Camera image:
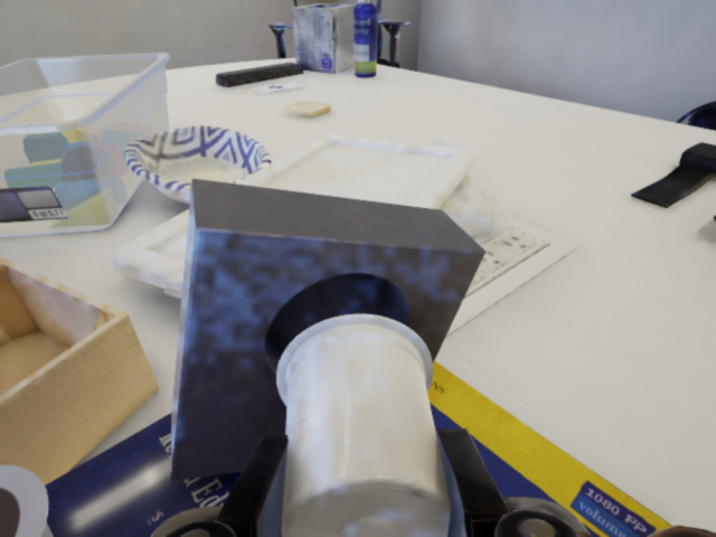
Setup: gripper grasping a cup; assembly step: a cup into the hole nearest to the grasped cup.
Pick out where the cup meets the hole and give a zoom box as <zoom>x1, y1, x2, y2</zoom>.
<zoom>180, 167, 550, 537</zoom>
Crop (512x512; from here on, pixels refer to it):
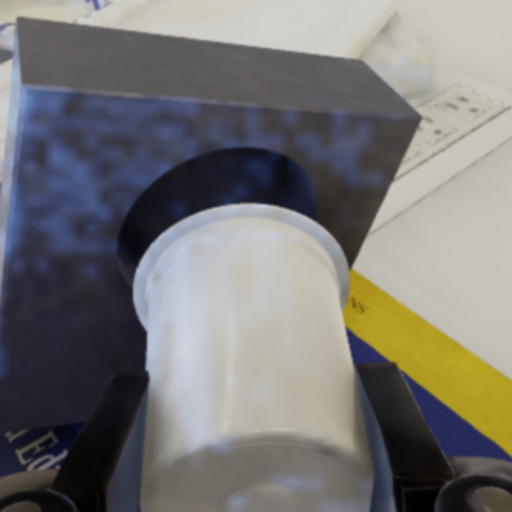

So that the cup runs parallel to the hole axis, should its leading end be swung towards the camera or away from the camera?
towards

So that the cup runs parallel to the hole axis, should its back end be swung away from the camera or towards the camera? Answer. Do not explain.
away

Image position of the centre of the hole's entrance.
(222, 235)

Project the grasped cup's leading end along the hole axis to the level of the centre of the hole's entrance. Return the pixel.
(222, 245)

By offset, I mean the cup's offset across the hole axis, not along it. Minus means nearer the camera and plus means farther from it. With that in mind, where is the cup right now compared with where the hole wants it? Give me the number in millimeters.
+4 mm

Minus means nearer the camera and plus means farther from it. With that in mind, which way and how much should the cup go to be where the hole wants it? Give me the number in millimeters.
-4 mm

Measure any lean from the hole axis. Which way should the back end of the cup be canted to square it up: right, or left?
It should be canted right.

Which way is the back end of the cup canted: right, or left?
It's canted left.

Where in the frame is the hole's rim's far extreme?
(248, 296)

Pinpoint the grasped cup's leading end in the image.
(242, 291)

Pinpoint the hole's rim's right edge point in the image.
(317, 192)

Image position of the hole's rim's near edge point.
(189, 158)

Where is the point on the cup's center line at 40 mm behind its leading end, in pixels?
(256, 467)

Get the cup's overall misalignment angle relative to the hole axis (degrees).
16°
